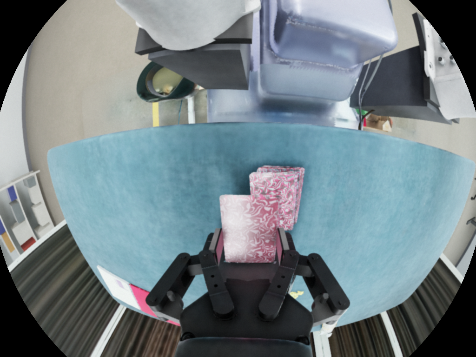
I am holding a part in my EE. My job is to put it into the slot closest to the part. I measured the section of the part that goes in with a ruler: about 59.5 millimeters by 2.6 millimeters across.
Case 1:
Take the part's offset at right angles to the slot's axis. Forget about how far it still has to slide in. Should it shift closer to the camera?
No
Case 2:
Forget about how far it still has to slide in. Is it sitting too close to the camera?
Yes
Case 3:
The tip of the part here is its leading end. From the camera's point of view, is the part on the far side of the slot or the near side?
The near side
